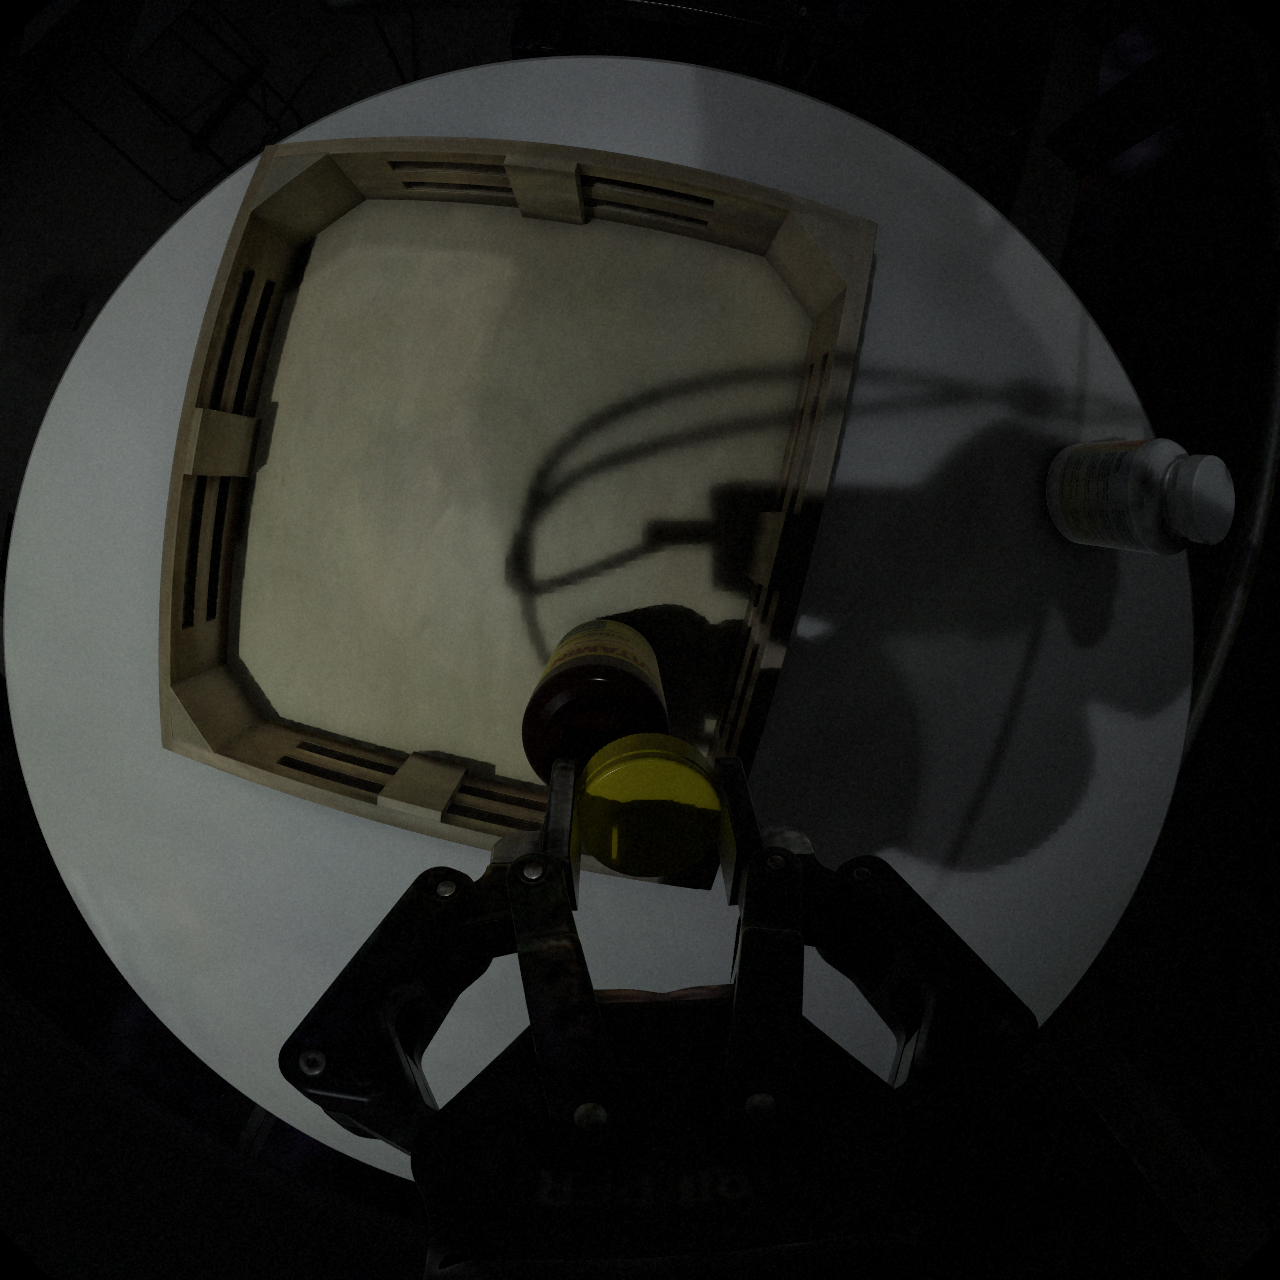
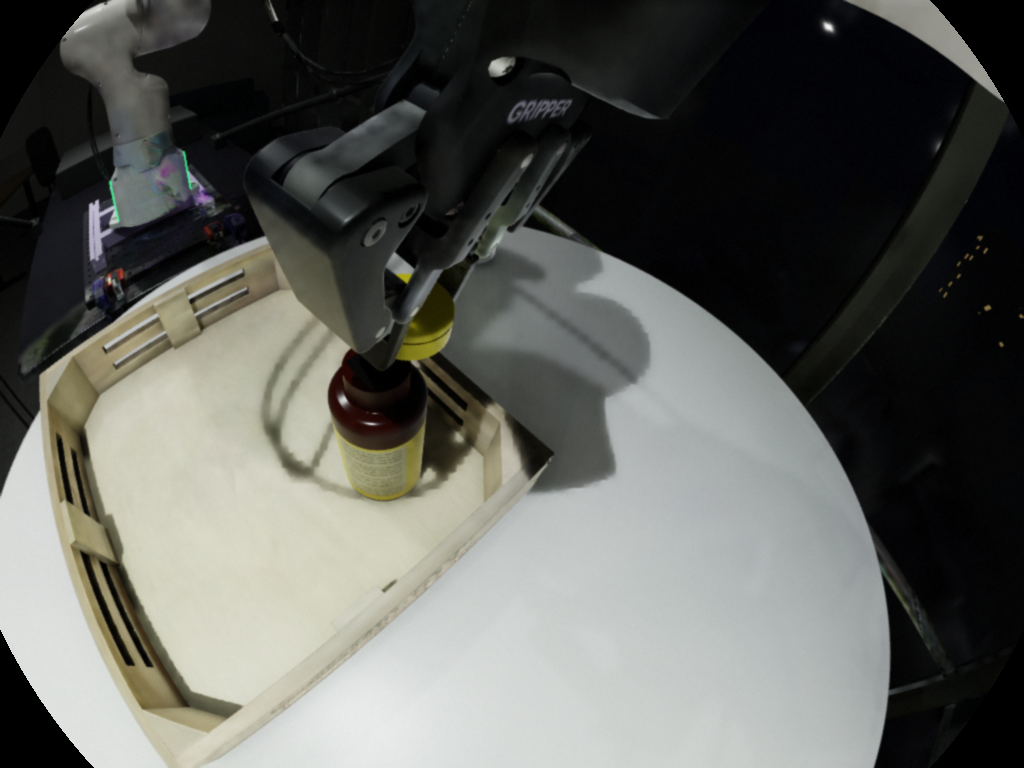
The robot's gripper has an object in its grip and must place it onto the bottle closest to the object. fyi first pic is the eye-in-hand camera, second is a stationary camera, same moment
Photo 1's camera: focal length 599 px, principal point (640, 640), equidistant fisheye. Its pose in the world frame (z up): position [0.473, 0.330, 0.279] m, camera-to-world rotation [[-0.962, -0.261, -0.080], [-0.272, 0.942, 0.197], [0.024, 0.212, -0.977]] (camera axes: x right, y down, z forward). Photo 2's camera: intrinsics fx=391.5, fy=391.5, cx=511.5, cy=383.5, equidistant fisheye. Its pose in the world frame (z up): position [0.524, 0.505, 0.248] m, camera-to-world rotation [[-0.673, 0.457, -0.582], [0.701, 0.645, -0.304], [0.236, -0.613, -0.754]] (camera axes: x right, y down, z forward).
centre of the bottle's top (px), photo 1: (592, 761)
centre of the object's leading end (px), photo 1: (647, 794)
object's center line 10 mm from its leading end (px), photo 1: (649, 814)
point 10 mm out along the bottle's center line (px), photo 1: (590, 775)
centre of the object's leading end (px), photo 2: (406, 325)
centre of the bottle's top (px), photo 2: (376, 364)
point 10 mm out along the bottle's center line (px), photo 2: (375, 349)
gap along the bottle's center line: 15 mm
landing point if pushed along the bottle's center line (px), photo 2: (405, 347)
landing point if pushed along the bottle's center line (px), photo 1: (646, 773)
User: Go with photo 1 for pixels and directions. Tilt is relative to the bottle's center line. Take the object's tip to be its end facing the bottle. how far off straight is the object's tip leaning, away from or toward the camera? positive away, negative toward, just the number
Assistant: -5°
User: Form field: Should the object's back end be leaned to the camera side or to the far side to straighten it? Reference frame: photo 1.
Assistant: The back end should be leaned 5° to the camera side.
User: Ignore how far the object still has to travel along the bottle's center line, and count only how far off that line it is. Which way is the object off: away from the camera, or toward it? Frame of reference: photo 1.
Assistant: away
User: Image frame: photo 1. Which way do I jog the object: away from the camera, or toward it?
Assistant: toward
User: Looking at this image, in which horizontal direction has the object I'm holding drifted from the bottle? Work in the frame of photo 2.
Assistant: To the right.
